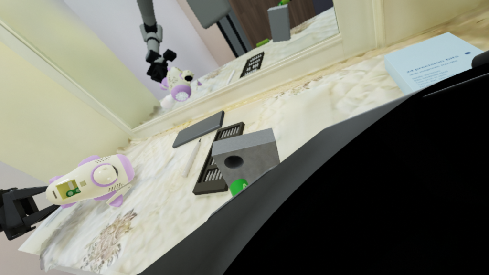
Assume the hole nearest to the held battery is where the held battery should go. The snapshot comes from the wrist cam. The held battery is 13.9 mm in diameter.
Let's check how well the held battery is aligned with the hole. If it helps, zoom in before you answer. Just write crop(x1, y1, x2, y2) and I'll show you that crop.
crop(180, 140, 280, 240)
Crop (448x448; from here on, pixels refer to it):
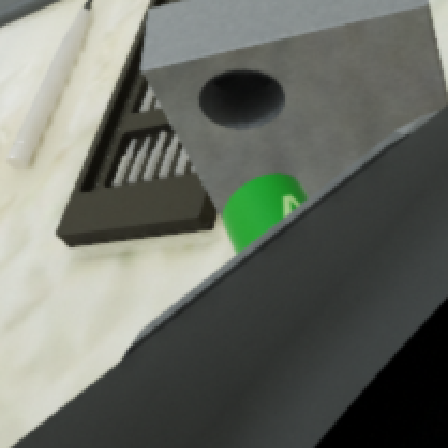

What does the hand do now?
Tilt the held battery's back end 18.8° left and 7.3° away from the camera, pivoting on its leading end. Move the held battery 3.0 mm left and 7.7 mm away from the camera. Then push it straight in.
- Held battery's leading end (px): [260, 201]
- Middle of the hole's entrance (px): [242, 100]
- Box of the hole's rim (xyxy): [198, 69, 285, 129]
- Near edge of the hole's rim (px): [241, 69]
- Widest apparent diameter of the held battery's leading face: 88 px
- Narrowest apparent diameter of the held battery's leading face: 58 px
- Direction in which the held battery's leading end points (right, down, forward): [-0.37, -0.48, 0.79]

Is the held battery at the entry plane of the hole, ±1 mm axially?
No
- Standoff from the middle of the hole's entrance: 29.8 mm
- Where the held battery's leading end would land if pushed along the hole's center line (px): [257, 71]
